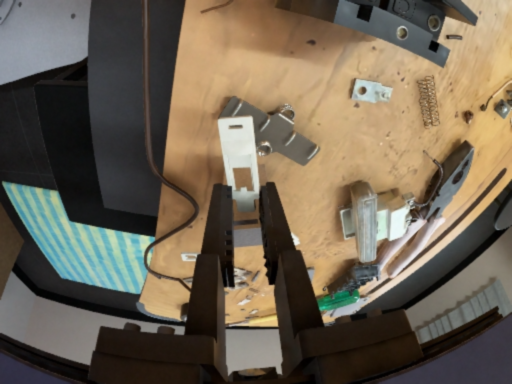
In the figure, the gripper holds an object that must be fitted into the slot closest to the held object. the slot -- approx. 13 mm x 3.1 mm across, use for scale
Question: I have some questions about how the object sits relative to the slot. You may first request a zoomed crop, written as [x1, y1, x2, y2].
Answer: [160, 90, 360, 290]
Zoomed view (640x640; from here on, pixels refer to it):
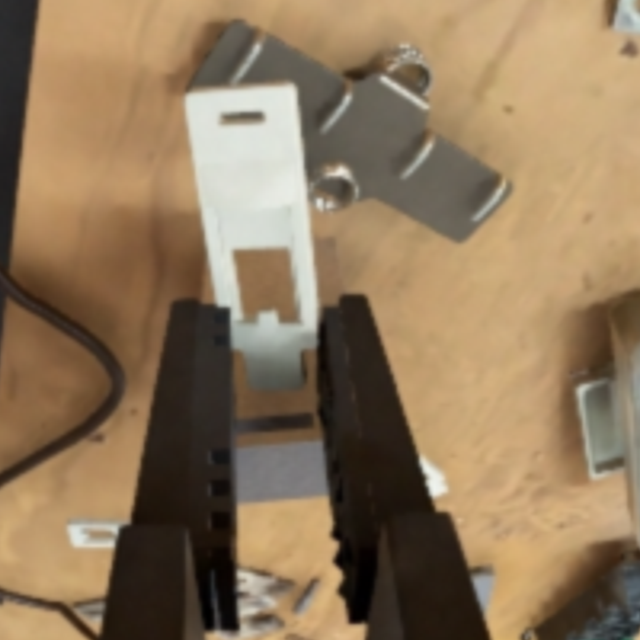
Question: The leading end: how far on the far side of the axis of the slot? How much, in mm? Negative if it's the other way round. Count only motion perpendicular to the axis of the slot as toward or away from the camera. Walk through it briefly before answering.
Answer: Leading end at (277, 385), slot at (272, 423)
Gap along the axis ≈ 19.8 mm
Pushed straight in, it lands at (289, 472)
Its miss has a component of 50.6 px to the near side
Scale that way ≈ 5.19 px/mm
Offset = 50.6 / 5.19 = 9.7 mm
Answer: -9.7
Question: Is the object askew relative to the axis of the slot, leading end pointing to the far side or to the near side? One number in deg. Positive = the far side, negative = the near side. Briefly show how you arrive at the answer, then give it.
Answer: Leading end at (277, 385)
30 mm back along its center line: (248, 165)
If it were straight, that would be at (254, 195)
The difference has a component of 37.9 px to the far side
At about 5.03 px/mm, that's 37.9 / 5.03 = 7.5 mm
Its back end leans asin(7.5 / 30) = 14° that way, so its leading end points to the near side
Answer: -14
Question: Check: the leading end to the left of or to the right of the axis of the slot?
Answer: Right
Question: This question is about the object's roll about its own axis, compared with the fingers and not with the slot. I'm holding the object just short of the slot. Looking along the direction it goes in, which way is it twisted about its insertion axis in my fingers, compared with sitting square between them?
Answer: Clockwise
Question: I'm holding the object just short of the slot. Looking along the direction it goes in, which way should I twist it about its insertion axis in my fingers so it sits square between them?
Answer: Counterclockwise
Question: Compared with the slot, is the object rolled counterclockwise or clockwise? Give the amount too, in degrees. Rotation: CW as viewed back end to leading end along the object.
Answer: 12° clockwise
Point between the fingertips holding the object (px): (270, 348)
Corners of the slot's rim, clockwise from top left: (231, 419), (312, 412), (314, 427), (231, 435)
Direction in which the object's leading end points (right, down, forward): [0.09, 0.86, 0.50]
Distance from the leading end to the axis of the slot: 9.9 mm
